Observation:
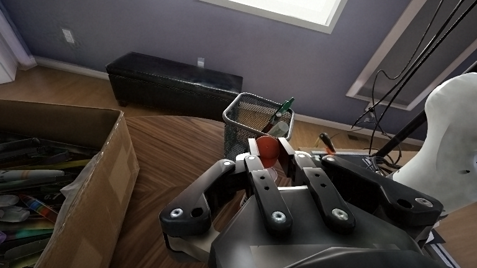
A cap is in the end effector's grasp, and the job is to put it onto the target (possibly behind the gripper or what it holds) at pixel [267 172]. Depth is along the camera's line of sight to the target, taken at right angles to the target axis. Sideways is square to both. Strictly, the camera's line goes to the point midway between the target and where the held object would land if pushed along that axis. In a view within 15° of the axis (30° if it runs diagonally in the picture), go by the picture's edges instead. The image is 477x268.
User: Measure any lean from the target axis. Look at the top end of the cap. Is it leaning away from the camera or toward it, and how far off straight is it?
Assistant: Toward the camera, 17.9 degrees
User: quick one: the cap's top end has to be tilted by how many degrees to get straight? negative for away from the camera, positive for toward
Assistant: -17.9°
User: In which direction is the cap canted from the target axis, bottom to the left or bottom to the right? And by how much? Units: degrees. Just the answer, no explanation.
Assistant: 4.0 deg right
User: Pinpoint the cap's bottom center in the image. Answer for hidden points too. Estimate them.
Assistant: [264, 156]
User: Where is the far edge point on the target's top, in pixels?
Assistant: [270, 166]
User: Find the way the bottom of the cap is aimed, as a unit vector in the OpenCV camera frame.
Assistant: [0.00, 0.57, 0.82]
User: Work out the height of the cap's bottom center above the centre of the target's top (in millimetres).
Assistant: 18.7
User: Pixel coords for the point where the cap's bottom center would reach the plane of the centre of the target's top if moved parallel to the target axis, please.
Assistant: [259, 167]
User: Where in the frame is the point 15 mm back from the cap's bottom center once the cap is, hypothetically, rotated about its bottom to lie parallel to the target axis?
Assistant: [269, 147]
